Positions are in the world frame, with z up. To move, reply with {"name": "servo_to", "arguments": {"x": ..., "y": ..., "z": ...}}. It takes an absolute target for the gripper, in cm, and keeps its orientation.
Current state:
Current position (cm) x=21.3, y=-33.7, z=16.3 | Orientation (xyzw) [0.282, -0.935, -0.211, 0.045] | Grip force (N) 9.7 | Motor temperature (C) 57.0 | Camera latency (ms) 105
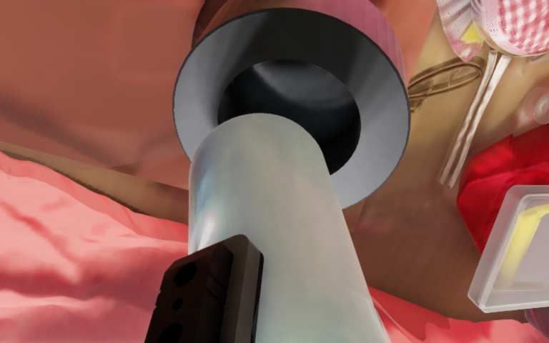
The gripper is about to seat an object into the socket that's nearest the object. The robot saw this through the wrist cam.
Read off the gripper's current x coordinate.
21.3 cm
